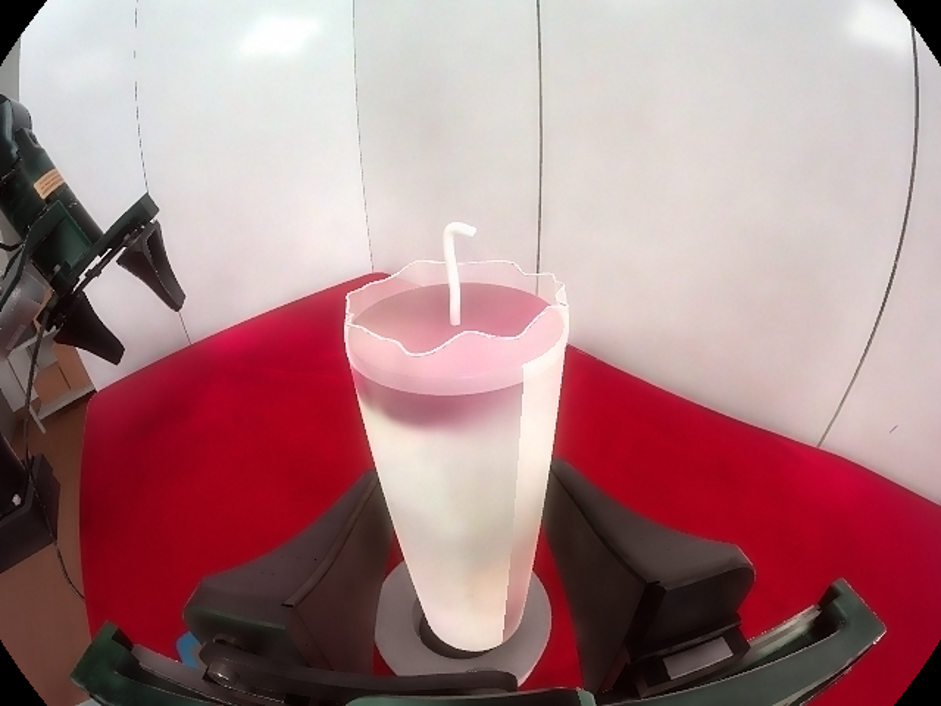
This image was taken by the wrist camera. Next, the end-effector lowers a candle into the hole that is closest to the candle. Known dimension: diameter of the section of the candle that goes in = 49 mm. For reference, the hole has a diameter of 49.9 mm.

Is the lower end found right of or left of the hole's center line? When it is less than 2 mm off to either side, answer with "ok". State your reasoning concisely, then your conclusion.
Lower end at (474, 608), hole at (460, 614)
Gap along the axis ≈ 0.8 mm
Pushed straight in, it lands at (474, 608)
Its miss has a component of 13.8 px right
Scale that way ≈ 2.0 px/mm
Offset = 13.8 / 2.0 = 6.9 mm
Final answer: Right

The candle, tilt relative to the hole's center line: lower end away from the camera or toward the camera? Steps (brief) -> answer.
If it were straight, the candle would be seen about 20° from end-on
It's seen about 22° from end-on
Its tail end leans 22 - 20 = 2° away from the camera, so its lower end points toward the camera
Final answer: Toward

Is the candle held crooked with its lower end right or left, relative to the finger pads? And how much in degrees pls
0°

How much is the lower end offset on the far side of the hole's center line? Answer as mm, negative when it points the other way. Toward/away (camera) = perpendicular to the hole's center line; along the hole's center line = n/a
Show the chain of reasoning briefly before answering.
Lower end at (474, 608), hole at (460, 614)
Gap along the axis ≈ 0.8 mm
Pushed straight in, it lands at (474, 608)
Its miss has a component of 4.4 px away from the camera
Scale that way ≈ 1.75 px/mm
Offset = 4.4 / 1.75 = 2.5 mm
Final answer: 2.5
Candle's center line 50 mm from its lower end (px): (471, 564)
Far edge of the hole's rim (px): (456, 572)
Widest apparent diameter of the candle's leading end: 96 px
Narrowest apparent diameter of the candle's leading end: 83 px
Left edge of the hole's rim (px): (411, 617)
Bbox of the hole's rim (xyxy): [411, 572, 510, 659]
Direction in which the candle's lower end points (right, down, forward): [0.03, 0.87, 0.50]
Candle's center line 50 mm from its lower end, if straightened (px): (471, 567)
